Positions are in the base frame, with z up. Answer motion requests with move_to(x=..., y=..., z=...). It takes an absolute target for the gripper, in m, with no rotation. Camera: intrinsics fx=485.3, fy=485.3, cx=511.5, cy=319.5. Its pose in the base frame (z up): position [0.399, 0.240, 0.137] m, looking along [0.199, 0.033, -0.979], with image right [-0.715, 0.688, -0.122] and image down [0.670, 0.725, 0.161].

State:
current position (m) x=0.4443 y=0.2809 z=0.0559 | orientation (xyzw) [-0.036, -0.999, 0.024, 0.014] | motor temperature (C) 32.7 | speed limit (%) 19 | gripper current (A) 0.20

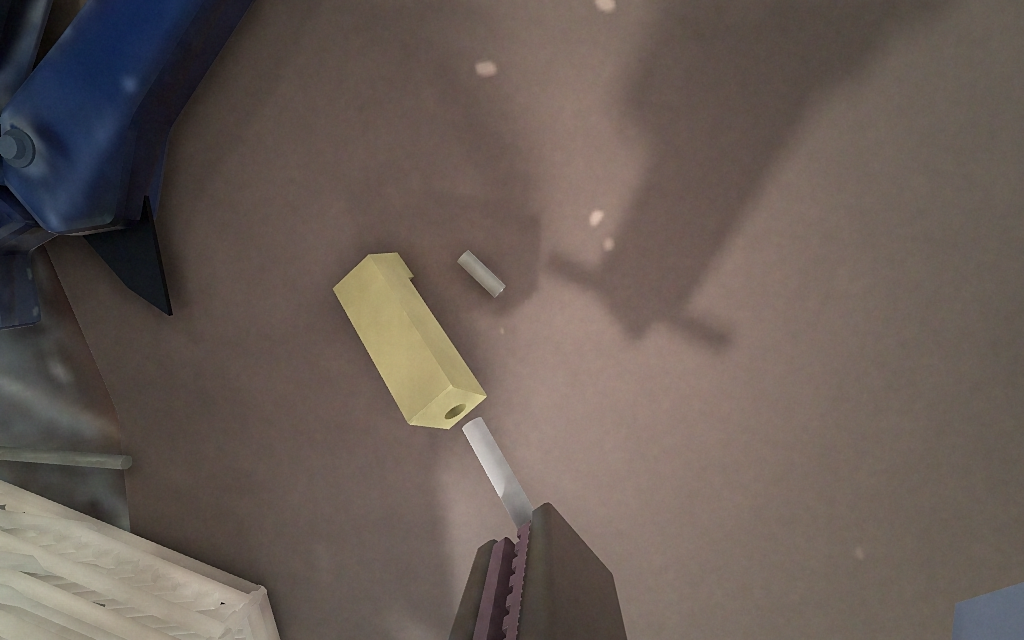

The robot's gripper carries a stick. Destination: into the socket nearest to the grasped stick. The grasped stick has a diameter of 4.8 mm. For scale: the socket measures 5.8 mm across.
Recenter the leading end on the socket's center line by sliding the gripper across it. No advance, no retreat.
move_to(x=0.4478, y=0.2826, z=0.0529)
